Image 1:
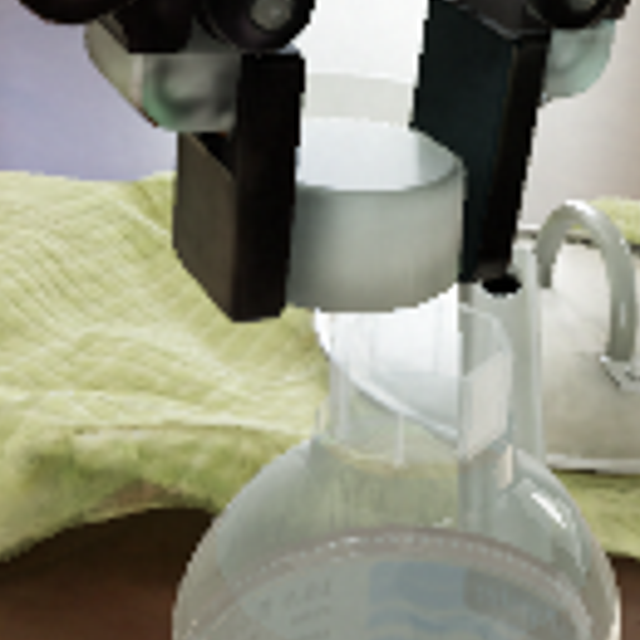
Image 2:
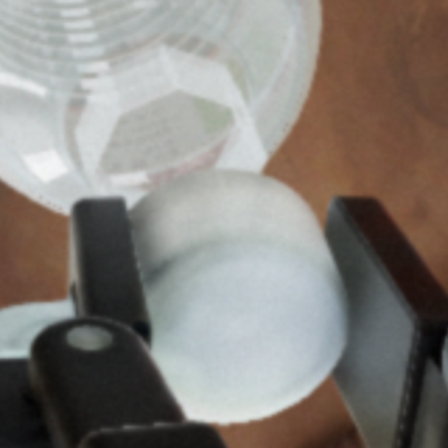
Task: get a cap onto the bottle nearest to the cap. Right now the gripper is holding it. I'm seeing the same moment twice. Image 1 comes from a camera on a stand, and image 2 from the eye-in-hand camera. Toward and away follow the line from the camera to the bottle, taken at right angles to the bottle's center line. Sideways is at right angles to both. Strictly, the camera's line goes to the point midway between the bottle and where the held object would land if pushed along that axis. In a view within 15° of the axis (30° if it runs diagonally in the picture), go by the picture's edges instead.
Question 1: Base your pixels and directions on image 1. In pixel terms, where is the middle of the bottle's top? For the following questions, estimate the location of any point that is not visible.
(422, 337)
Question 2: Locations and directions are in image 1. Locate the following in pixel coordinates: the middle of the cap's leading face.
(347, 267)
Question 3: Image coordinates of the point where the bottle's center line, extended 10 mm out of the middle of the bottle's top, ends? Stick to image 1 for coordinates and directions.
(426, 272)
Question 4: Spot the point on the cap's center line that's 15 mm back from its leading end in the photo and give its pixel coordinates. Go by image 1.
(353, 165)
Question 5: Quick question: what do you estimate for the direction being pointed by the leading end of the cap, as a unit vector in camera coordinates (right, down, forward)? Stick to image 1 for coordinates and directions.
[-0.15, 0.92, 0.37]
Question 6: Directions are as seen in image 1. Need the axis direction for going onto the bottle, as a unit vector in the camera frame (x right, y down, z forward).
[-0.14, 0.90, 0.42]
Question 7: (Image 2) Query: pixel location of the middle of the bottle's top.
(176, 165)
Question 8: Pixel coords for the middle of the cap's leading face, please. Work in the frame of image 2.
(213, 265)
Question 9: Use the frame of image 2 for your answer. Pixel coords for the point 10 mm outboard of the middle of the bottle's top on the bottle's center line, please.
(189, 199)
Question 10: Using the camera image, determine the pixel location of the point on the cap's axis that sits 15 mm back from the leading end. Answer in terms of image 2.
(232, 328)
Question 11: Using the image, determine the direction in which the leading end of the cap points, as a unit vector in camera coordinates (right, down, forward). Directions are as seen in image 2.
[-0.01, -0.52, 0.85]
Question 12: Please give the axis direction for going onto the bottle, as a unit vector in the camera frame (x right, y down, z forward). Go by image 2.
[-0.05, -0.49, 0.87]
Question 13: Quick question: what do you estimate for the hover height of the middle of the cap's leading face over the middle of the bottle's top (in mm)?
6.1 mm
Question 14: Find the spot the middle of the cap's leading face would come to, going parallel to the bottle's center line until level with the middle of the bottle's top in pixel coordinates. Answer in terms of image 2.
(205, 243)
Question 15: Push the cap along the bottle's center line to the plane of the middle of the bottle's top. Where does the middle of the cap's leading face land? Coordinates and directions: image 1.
(345, 306)
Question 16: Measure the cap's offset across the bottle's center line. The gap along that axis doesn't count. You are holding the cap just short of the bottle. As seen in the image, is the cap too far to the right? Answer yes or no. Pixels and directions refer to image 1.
No
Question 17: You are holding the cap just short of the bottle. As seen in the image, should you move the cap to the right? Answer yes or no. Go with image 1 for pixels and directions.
Yes
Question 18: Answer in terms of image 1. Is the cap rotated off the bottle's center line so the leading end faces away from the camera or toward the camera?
Toward
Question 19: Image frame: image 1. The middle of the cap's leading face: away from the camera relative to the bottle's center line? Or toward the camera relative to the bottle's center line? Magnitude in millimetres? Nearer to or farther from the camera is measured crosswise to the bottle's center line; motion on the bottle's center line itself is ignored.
Away, 8.0 mm
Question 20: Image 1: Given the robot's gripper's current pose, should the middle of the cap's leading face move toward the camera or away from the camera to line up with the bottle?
Toward
